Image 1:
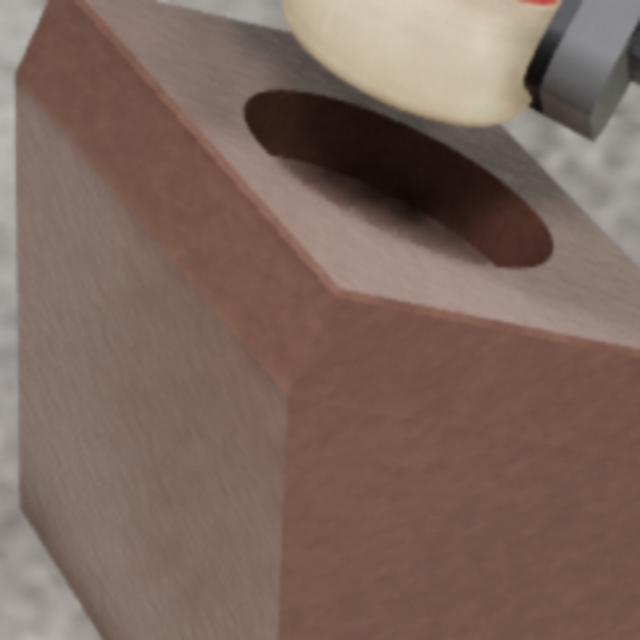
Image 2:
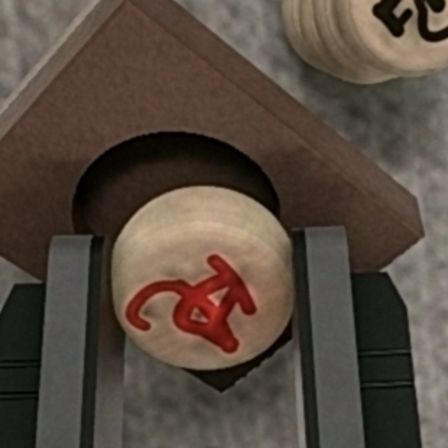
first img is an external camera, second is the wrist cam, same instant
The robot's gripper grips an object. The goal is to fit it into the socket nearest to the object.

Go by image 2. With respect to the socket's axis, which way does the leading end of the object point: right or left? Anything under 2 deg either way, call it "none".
none
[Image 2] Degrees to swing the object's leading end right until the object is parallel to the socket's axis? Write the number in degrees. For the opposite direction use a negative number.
0
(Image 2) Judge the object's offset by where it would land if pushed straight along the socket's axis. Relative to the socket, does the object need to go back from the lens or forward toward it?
Back from the lens, 2 mm.
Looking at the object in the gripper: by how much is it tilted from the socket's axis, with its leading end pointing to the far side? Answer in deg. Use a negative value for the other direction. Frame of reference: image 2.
5
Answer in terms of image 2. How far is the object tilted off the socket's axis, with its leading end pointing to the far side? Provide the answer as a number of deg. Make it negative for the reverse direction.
5
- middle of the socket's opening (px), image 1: (399, 178)
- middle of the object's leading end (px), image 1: (399, 60)
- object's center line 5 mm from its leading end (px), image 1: (421, 12)
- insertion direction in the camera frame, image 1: [-0.42, 0.83, 0.36]
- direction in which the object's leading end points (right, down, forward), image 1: [-0.39, 0.81, 0.44]
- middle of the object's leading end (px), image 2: (204, 256)
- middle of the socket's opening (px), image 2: (176, 220)
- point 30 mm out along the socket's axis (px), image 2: (166, 366)
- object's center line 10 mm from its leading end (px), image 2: (203, 299)
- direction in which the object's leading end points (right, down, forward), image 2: [0.00, -0.60, 0.80]
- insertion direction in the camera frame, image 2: [0.00, -0.67, 0.75]
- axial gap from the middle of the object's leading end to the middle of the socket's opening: 10 mm
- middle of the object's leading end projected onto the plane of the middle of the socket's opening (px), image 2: (206, 213)
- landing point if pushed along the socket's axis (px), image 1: (352, 157)
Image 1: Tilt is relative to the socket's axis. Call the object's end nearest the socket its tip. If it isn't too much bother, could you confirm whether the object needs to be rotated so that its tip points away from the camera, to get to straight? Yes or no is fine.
No
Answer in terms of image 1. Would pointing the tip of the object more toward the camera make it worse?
No
